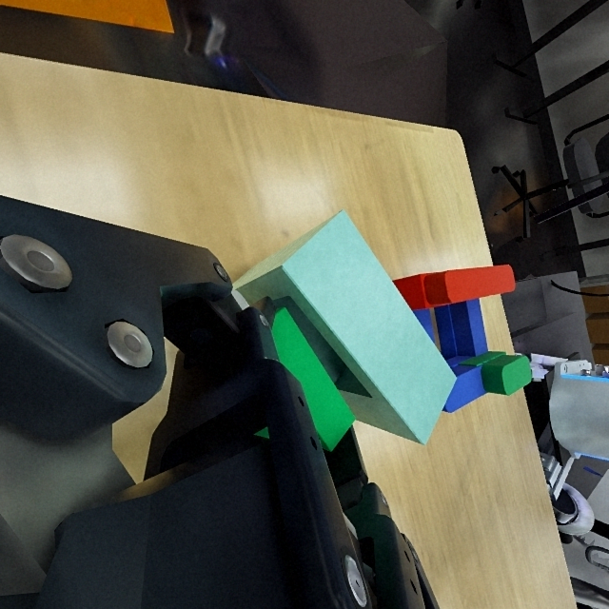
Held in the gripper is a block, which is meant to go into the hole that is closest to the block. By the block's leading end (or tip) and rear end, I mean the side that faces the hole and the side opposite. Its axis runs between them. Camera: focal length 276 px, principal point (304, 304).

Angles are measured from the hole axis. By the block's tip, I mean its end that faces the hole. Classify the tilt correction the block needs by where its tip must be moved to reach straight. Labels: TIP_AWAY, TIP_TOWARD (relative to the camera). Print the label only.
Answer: TIP_TOWARD
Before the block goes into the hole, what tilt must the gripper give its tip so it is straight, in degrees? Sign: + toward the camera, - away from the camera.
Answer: +6°
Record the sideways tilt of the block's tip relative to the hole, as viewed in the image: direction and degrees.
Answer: Right, 6°
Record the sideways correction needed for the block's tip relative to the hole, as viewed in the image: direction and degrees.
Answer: Left, 6°
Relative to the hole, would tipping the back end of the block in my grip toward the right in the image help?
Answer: Yes
